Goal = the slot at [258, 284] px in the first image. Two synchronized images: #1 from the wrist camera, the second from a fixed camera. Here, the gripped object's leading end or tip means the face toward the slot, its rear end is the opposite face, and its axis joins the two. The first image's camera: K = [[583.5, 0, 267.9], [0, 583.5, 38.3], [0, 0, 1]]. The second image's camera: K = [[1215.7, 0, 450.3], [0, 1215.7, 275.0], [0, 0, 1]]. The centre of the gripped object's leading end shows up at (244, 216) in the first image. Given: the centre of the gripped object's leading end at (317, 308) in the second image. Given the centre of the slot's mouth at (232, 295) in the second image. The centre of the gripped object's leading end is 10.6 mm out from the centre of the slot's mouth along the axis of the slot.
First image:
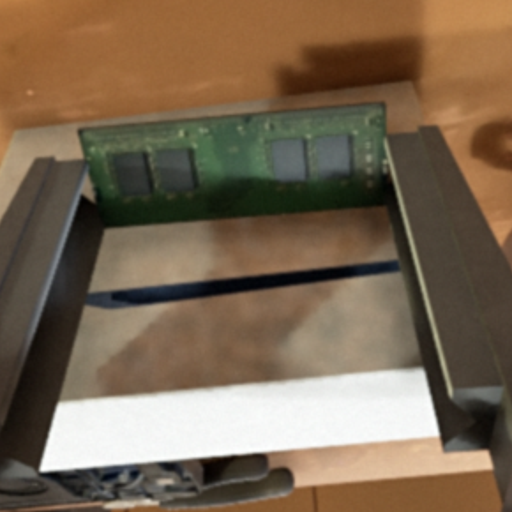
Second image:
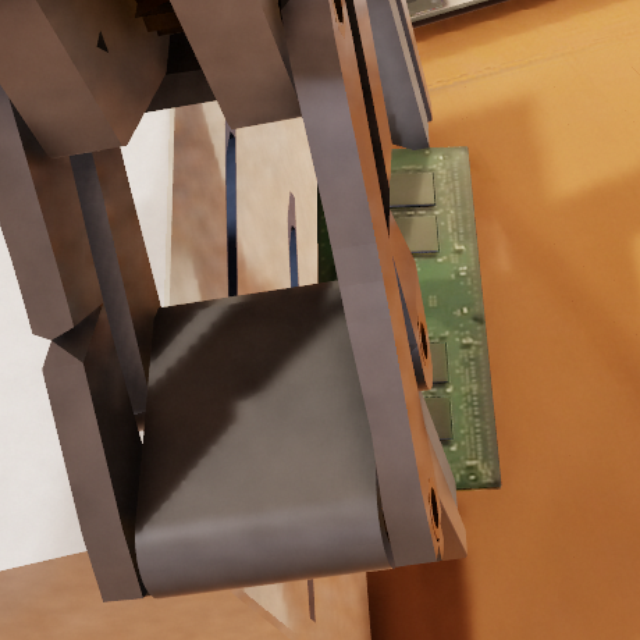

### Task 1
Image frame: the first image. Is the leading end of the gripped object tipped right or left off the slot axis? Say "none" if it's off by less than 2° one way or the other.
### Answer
Left
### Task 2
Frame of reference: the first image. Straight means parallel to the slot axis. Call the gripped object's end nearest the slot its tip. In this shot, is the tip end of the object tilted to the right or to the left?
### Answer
It's tilted to the left.
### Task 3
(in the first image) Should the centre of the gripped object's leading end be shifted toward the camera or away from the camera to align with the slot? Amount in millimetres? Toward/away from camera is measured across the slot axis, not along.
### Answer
Toward, 12 mm
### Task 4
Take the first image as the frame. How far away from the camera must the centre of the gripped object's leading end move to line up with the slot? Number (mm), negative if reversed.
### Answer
-12
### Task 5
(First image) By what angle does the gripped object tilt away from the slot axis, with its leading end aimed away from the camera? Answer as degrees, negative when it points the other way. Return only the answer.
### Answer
-16
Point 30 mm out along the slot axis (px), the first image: (236, 212)
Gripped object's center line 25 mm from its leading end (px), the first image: (231, 129)
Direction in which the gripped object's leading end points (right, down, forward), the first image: [0.10, 0.92, 0.38]
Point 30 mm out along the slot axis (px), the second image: (405, 249)
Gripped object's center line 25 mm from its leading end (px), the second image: (462, 302)
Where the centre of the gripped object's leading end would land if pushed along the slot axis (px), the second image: (260, 323)
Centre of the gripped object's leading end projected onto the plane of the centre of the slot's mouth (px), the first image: (251, 240)
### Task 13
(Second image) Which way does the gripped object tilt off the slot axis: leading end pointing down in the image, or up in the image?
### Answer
Up
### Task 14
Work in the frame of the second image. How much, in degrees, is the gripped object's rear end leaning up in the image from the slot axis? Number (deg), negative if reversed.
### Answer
-12
